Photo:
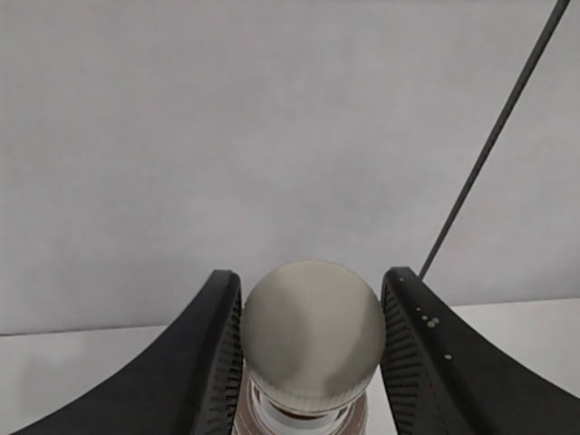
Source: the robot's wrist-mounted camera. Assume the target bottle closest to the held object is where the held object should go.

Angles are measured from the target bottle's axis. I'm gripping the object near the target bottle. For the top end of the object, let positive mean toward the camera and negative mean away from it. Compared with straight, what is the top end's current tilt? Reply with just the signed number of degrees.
2

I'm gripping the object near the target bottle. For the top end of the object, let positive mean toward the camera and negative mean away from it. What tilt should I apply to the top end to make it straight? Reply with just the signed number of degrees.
-2

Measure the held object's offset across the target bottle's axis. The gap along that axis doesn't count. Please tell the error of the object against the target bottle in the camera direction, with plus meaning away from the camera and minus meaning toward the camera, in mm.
+5.7 mm

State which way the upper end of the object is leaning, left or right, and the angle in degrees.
Left, 2 degrees
